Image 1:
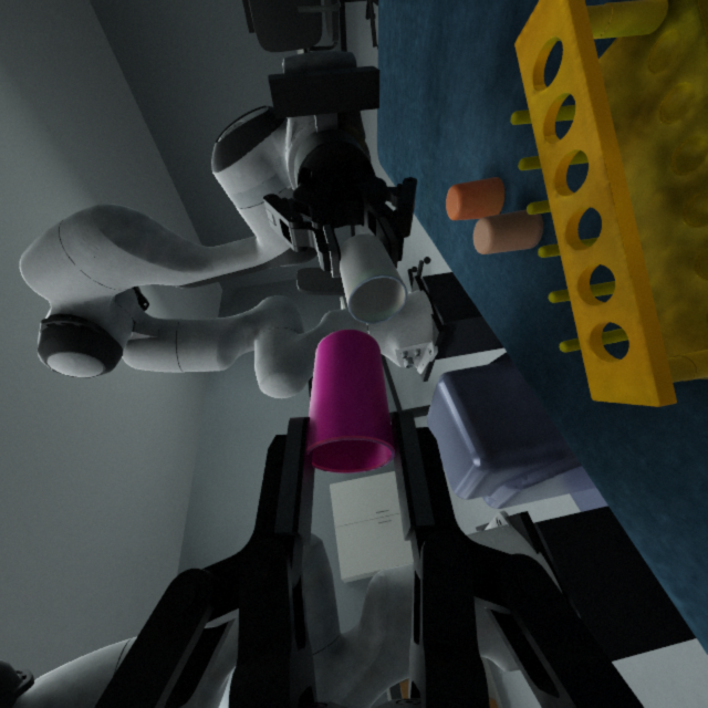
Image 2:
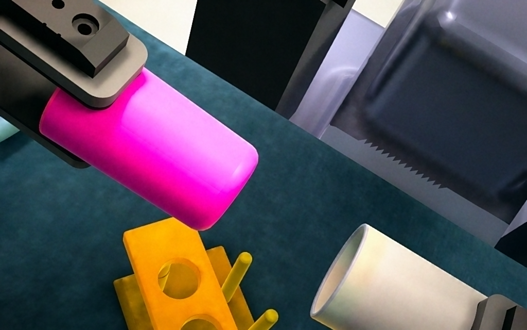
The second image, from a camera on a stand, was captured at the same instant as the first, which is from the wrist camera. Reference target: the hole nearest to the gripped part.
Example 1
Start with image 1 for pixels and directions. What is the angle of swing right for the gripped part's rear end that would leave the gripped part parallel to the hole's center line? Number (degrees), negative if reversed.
9
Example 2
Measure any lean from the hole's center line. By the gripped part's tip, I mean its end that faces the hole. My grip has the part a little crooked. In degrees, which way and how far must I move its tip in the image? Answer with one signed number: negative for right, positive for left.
9°
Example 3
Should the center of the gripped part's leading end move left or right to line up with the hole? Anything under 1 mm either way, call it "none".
Right
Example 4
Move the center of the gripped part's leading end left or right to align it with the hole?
Right
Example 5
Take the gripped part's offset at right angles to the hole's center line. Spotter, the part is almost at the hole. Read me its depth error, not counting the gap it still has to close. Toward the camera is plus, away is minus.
+15.0 mm
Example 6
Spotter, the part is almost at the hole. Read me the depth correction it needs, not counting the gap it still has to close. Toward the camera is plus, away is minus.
-15.0 mm
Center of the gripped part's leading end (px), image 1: [348, 347]
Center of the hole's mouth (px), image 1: [378, 301]
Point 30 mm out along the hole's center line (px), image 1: [391, 337]
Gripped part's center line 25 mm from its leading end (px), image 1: [349, 392]
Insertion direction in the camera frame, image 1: [-0.19, -0.74, 0.64]
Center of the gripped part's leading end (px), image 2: [234, 195]
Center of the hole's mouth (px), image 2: [337, 269]
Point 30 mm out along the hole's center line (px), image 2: [260, 222]
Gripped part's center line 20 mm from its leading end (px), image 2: [178, 154]
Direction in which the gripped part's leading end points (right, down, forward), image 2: [0.80, 0.59, 0.08]
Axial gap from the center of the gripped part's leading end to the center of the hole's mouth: 40.9 mm
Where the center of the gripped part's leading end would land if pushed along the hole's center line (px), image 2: [354, 268]
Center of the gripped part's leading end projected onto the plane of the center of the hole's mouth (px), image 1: [335, 294]
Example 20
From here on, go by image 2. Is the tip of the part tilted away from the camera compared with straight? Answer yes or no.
yes
